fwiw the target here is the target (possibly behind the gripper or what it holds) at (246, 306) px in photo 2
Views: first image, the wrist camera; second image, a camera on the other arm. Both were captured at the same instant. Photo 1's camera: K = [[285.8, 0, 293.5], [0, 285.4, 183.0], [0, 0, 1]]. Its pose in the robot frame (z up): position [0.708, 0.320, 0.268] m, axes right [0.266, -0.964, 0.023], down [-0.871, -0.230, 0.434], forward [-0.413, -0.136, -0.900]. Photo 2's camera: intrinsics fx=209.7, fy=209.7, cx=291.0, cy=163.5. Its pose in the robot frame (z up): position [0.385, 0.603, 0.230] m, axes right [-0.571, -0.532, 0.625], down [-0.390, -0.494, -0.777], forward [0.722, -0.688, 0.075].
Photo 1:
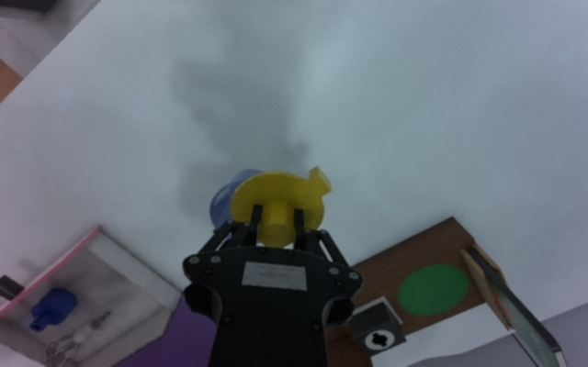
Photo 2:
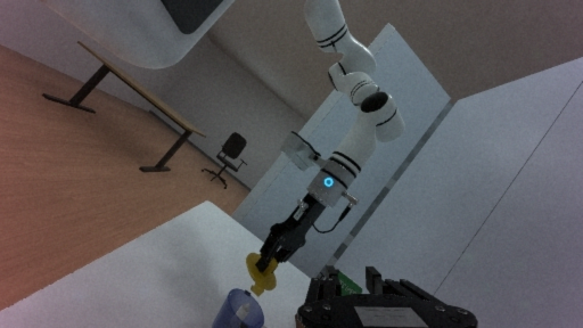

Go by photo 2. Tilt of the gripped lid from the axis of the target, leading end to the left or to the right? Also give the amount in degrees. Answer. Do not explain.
Left, 9 degrees
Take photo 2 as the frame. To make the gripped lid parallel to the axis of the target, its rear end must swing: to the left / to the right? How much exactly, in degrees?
Left, 9 degrees
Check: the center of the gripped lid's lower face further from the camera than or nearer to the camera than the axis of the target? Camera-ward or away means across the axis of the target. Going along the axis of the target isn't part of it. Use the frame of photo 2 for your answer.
Further
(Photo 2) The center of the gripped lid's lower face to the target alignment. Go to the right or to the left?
Right
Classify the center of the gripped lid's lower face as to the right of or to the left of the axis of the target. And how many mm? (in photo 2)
Left, 17.8 mm
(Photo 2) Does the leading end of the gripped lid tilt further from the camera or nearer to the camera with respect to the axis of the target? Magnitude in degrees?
Further, 5 degrees
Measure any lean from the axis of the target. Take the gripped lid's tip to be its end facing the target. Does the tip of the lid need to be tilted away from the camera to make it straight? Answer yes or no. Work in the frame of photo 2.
no
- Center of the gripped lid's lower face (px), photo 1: (278,202)
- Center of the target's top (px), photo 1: (247,214)
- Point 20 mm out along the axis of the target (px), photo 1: (244,227)
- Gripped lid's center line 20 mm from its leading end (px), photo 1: (276,220)
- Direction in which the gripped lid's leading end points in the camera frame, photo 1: [0.01, -0.59, 0.81]
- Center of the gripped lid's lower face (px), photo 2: (257,274)
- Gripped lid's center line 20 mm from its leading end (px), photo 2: (265,266)
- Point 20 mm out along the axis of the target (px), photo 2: (255,295)
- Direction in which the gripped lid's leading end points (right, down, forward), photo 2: [-0.73, 0.69, 0.05]
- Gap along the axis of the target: 28.5 mm
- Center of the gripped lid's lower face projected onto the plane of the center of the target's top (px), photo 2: (246,288)
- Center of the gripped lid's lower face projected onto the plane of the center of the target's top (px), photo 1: (279,185)
